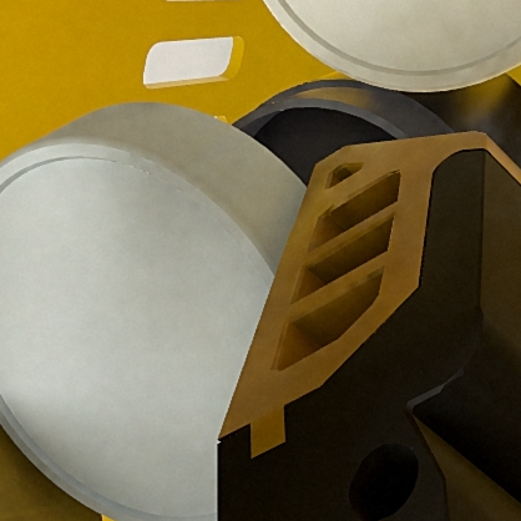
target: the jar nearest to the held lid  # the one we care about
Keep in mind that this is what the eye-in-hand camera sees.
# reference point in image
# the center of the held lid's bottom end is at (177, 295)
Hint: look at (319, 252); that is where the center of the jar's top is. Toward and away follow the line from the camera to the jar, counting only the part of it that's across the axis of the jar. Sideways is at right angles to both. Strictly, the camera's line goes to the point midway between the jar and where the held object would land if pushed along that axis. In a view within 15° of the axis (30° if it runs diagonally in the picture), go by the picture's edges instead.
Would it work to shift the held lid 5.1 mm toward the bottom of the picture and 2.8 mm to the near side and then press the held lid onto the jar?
No. Tilt the held lid's tail end 6 degrees toward the top of the picture and 5 degrees to the near side, pivoting on its leading end. Then make that move, and push it straight on.

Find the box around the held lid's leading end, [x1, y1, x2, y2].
[16, 101, 367, 479]

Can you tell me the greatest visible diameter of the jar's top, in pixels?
320

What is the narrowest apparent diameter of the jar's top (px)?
273

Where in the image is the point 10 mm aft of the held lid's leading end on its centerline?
(137, 327)

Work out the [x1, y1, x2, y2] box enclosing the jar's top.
[184, 99, 473, 403]

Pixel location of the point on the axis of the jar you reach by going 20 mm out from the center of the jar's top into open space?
(260, 290)

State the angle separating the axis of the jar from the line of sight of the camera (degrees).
30

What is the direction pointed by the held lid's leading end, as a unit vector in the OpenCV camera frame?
[0.53, -0.28, 0.80]

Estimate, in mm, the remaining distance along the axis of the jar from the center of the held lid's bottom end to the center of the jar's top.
33.8 mm

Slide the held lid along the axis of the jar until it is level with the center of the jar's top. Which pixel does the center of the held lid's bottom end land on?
(288, 232)

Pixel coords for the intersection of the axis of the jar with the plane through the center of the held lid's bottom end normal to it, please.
(212, 320)
